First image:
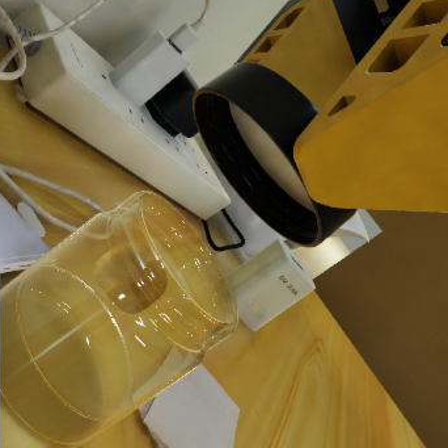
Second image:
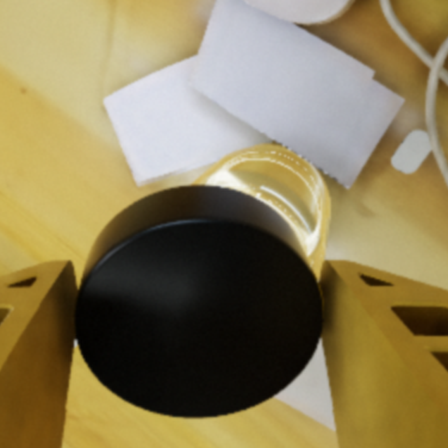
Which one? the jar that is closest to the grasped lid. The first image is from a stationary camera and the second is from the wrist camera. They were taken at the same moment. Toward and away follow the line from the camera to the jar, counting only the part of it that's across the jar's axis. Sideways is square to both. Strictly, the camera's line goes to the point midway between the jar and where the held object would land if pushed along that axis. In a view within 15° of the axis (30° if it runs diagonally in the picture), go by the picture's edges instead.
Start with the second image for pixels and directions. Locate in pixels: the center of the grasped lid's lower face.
(195,284)
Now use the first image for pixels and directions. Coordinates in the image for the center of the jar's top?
(189,255)
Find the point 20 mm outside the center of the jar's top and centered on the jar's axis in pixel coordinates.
(247,212)
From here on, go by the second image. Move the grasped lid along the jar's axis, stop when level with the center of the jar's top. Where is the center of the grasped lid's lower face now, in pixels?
(228,235)
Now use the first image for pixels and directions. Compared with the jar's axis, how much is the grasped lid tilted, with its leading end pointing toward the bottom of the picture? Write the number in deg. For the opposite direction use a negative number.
1.1
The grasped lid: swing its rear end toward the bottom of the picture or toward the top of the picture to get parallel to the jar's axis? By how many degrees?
1.1 deg down
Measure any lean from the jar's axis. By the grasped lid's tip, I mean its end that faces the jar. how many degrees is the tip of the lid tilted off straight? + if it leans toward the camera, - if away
+23.7°
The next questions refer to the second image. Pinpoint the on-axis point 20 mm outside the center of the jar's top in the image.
(208,304)
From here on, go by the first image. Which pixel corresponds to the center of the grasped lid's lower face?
(249,171)
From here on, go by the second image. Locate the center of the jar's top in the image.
(229,267)
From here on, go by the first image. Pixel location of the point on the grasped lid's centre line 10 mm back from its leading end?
(278,149)
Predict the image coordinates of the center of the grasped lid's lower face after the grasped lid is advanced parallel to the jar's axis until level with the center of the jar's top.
(167,232)
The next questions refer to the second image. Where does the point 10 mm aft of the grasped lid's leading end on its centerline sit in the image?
(198,317)
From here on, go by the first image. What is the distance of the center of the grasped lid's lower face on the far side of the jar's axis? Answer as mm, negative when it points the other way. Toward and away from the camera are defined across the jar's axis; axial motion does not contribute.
-4.4
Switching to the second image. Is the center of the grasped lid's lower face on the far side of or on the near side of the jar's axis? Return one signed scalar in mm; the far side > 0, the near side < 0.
-8.2
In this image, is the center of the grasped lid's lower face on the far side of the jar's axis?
No
